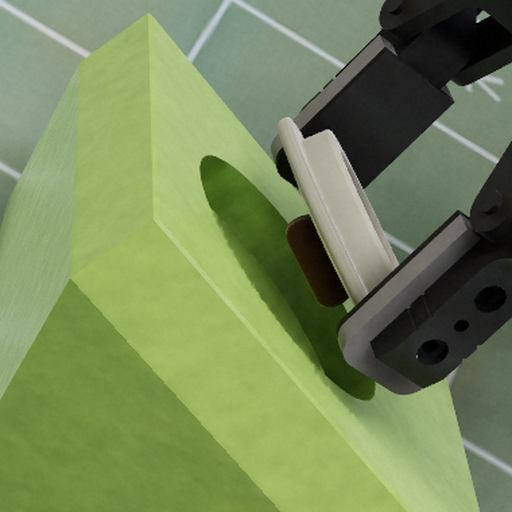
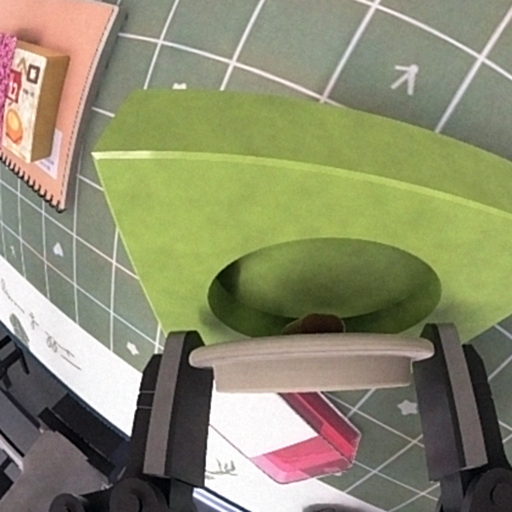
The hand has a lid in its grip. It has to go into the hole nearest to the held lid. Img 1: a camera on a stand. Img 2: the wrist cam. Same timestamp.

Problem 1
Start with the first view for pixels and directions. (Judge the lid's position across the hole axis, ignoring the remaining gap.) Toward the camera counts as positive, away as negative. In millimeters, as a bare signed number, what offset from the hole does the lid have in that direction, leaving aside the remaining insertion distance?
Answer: 5

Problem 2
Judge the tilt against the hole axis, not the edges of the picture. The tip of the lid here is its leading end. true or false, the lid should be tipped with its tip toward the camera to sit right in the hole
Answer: false

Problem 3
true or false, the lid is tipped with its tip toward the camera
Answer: true

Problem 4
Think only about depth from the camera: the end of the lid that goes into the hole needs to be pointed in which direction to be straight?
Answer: Away from the camera

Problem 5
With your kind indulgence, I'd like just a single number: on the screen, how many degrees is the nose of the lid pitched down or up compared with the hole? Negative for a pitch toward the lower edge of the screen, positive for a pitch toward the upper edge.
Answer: +9°
